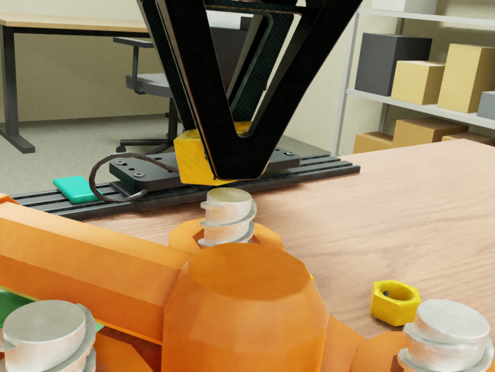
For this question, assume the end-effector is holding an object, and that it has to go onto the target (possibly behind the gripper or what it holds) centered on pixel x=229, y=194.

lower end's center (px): [226, 172]
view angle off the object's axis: 77 degrees
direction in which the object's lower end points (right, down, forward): [0.15, 0.95, 0.26]
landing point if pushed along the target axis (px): [225, 188]
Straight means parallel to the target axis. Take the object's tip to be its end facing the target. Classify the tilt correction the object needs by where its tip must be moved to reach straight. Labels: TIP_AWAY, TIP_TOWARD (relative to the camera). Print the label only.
TIP_AWAY
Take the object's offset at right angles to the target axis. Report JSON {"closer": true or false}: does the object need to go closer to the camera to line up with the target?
{"closer": true}
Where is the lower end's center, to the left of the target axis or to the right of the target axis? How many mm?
left, 2 mm
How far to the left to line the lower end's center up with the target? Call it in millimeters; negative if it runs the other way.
-2
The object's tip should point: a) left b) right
a
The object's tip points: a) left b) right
b
